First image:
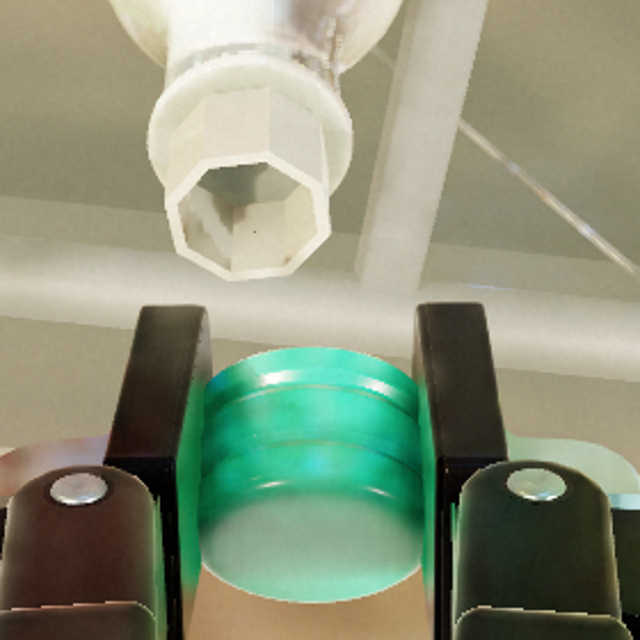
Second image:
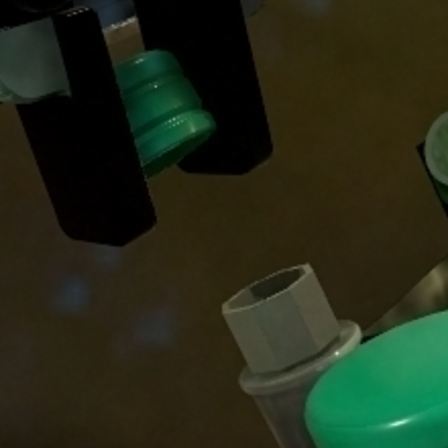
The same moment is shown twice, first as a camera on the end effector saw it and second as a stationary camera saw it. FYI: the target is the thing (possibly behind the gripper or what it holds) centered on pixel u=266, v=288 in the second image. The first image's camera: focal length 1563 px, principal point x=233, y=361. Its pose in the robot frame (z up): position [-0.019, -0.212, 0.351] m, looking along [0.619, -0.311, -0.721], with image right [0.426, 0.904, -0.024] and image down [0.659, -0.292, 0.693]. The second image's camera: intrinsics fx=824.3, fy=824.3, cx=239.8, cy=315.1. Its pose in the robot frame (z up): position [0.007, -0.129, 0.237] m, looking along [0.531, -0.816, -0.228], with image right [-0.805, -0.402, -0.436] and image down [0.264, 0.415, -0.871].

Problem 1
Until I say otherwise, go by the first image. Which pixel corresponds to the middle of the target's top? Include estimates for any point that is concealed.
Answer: x=247, y=218
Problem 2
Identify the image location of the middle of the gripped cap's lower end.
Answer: x=311, y=415
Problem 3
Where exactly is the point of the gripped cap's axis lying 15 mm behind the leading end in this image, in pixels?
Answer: x=311, y=536
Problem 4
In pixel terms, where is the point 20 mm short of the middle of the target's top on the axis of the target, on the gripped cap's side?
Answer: x=244, y=331
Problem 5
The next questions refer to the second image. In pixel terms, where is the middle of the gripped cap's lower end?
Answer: x=159, y=164
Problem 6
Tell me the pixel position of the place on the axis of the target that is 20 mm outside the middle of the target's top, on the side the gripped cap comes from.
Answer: x=221, y=194
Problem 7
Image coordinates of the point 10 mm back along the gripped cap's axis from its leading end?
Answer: x=130, y=117
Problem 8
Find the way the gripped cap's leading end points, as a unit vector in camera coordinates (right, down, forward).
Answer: [0.52, 0.85, 0.09]
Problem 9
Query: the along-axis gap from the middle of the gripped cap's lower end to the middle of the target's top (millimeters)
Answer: 30.1 mm
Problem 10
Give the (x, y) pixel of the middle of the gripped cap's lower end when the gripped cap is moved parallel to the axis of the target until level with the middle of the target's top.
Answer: x=231, y=307
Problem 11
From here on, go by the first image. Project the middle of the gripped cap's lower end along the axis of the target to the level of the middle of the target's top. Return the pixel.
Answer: x=308, y=238
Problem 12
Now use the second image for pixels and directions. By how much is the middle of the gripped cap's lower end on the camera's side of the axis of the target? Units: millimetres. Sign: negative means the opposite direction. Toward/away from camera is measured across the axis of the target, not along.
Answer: 1.7
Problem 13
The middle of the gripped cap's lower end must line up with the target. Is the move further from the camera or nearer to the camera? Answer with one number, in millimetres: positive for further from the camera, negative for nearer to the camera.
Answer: 1.7
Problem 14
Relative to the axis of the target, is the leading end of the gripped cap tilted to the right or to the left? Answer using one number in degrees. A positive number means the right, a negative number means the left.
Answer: 5
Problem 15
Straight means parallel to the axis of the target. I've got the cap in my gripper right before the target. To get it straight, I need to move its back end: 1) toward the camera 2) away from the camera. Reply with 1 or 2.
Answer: 1
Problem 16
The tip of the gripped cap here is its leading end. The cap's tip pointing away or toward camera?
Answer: toward
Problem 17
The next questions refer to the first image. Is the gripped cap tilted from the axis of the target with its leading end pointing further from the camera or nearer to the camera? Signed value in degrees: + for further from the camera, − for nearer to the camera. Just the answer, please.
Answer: -10
